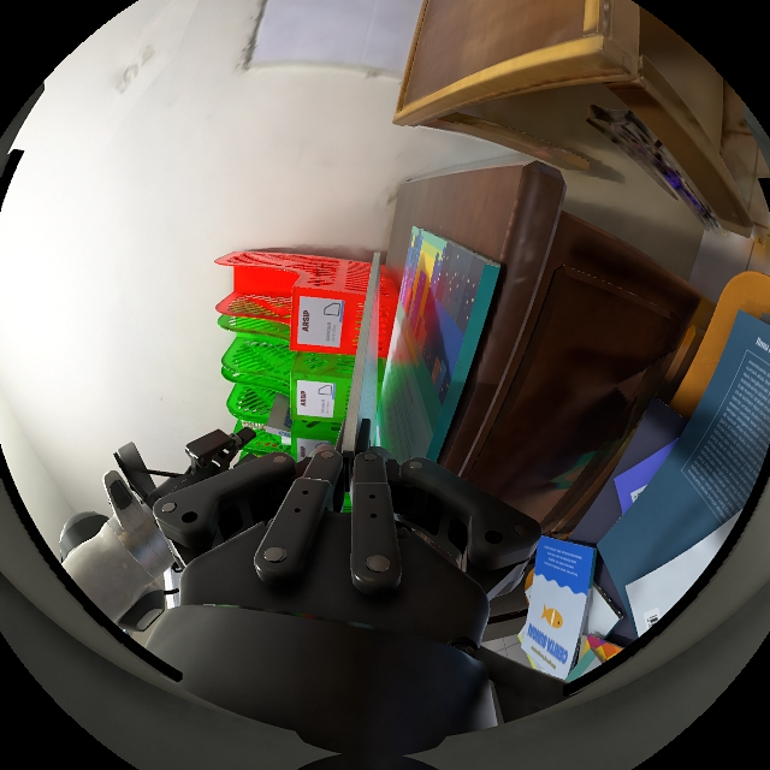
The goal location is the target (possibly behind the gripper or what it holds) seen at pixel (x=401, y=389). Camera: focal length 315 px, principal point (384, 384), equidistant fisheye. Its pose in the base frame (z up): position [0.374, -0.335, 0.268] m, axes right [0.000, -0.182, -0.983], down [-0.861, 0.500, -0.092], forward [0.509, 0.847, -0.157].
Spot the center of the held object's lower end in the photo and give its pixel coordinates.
(371, 418)
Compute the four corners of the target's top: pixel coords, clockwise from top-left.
(412, 225), (485, 260), (385, 562), (373, 430)
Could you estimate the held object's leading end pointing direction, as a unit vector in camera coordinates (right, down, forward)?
[1.00, 0.06, -0.01]
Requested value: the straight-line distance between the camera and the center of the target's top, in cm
28.1 cm
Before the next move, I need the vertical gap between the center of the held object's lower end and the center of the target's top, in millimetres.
26 mm
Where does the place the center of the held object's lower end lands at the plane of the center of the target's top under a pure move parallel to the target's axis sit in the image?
(401, 420)
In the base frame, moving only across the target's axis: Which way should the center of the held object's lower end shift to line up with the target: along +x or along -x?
+x
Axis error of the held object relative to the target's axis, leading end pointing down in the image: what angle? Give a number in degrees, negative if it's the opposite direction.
-1
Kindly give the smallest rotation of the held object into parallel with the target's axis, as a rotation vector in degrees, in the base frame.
[9, -3, 0]
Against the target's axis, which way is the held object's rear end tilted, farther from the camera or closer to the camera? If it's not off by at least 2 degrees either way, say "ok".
Farther
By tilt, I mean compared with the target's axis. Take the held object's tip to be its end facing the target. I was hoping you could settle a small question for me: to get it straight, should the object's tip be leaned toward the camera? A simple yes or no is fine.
No
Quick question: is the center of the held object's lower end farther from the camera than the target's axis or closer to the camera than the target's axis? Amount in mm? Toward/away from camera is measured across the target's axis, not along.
Hard to tell from this view: somewhere between 21 mm closer and 0 mm. A closer look or another angle would help.
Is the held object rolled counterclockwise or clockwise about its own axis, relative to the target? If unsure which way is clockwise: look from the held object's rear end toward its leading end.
Clockwise
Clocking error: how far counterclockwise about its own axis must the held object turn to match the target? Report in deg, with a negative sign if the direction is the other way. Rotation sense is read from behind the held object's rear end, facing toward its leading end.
19
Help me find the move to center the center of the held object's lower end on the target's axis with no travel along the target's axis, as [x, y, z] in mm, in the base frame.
[29.3, -3.1, 0.0]
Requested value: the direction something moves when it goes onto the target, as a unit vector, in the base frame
[0.00, 0.00, -1.00]
